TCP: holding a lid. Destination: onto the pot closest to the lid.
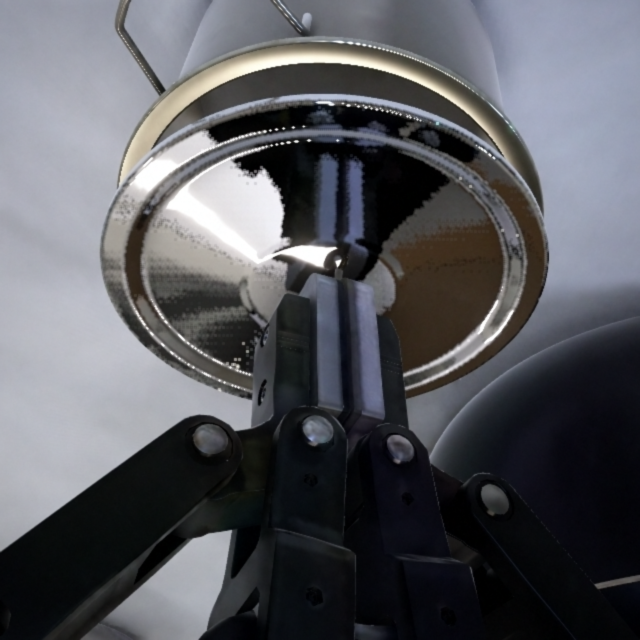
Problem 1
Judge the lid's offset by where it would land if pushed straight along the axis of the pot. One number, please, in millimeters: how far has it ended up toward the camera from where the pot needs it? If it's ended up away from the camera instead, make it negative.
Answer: -4.6 mm
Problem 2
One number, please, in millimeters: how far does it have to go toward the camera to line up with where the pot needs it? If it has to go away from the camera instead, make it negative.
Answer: +4.6 mm
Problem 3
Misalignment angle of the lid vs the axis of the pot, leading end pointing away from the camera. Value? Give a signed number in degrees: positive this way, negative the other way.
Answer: -3
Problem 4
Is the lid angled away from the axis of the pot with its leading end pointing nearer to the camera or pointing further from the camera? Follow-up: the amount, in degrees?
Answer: nearer, 3°
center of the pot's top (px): x=326, y=241
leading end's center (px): x=323, y=282
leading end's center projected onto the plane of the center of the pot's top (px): x=326, y=255
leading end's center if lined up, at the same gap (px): x=324, y=268
